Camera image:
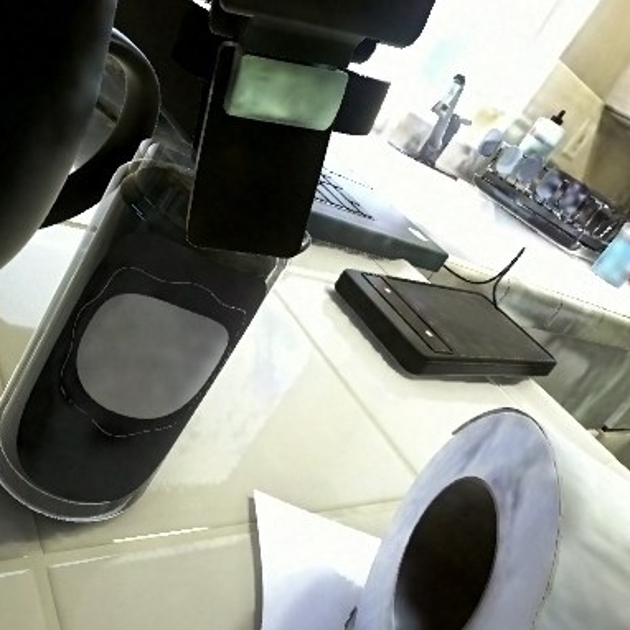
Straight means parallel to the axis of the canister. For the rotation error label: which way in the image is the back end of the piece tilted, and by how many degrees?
Left, 9°
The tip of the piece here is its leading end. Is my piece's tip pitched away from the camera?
Yes.
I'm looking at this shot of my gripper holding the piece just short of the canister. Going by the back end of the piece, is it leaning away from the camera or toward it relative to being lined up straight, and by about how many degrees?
Toward the camera, 2°
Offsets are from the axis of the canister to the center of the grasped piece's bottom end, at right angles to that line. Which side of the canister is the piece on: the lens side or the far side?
the far side
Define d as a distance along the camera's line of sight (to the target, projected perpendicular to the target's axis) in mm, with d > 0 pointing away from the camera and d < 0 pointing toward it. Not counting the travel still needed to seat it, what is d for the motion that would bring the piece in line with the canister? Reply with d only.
-1.9
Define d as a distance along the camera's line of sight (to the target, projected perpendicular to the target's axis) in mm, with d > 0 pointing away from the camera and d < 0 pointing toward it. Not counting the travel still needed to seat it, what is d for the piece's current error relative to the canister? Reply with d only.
1.9
